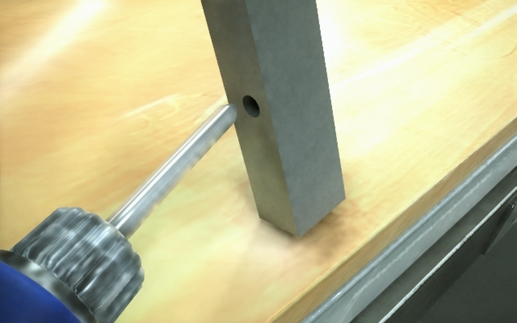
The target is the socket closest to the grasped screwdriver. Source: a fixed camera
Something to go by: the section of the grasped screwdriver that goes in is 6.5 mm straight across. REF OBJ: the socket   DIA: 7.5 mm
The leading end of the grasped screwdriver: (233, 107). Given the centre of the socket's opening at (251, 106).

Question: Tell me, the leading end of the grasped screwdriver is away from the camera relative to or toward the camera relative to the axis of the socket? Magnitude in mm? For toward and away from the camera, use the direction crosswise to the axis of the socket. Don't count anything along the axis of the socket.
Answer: toward, 1.9 mm

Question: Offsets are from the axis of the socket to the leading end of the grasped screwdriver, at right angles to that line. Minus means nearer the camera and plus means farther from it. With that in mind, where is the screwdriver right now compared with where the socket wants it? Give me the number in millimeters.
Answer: -1.9 mm

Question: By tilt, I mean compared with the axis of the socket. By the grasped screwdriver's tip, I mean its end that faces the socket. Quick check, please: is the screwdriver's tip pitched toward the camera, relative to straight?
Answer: No

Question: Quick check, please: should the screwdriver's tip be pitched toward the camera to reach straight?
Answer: Yes

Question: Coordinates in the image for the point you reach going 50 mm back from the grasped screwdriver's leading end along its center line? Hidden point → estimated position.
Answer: (123, 220)

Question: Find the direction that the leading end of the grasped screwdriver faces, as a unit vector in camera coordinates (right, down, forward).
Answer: [0.45, -0.57, 0.69]

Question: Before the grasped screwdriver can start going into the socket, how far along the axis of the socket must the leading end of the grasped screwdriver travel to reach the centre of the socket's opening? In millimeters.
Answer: 7.0 mm

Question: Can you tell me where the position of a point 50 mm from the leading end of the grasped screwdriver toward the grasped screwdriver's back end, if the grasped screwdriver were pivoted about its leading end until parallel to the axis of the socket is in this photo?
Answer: (78, 196)
